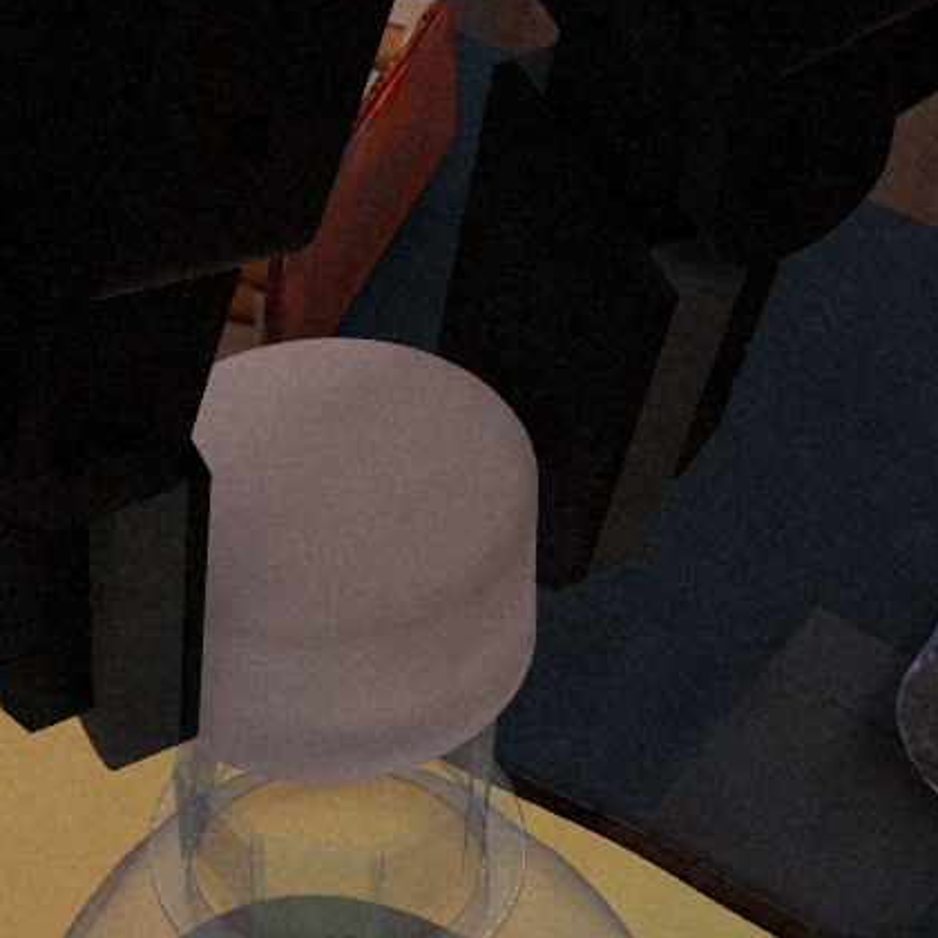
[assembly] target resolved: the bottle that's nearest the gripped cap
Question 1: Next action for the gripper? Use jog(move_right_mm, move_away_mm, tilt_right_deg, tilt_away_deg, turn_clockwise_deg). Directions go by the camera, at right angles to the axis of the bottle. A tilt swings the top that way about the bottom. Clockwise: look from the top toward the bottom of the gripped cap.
jog(0.5, -4.5, 2, -4, 0)
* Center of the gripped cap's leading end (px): (329, 631)
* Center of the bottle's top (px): (335, 730)
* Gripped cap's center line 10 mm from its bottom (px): (324, 537)
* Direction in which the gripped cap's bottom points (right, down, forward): [0.10, 0.63, 0.77]
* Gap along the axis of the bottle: 7 mm
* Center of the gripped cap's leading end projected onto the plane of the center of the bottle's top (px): (329, 686)
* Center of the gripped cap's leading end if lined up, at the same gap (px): (336, 675)
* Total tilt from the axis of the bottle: 4.7 degrees
